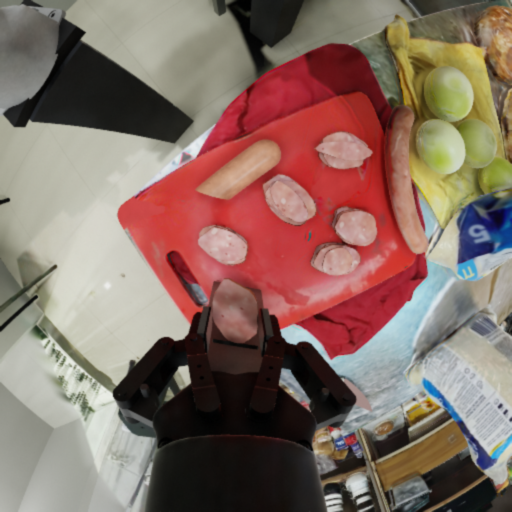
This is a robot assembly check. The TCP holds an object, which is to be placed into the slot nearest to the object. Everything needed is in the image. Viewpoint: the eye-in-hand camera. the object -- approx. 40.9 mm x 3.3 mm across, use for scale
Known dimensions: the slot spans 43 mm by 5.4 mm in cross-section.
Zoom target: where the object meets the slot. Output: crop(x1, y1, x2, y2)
crop(170, 250, 290, 370)
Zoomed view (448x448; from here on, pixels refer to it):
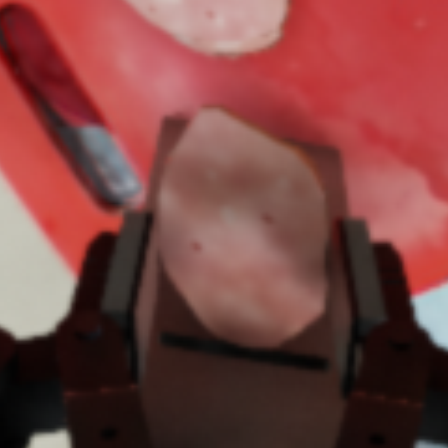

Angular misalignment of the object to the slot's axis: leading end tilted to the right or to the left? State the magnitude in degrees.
Right, 13°

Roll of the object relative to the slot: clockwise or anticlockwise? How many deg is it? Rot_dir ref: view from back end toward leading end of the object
Clockwise, 18°

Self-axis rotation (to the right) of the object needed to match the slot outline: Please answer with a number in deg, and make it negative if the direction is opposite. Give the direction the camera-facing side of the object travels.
18

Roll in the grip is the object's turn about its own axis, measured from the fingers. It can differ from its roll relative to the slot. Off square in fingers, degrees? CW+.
+19°

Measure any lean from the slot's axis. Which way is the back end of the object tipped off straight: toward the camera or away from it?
The back end is tipped toward the camera.

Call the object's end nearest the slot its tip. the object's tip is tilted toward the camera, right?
no

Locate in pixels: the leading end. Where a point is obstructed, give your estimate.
(247, 345)

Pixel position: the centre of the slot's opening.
(245, 352)

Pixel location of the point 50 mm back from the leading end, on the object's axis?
(239, 169)

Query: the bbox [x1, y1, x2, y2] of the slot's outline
[158, 332, 330, 371]

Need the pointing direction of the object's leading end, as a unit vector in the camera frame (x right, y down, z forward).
[0.00, 0.93, 0.38]

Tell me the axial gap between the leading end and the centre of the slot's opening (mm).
4.1 mm

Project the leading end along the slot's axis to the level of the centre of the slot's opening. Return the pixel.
(244, 357)

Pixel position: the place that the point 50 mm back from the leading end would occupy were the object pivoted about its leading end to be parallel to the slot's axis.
(292, 172)
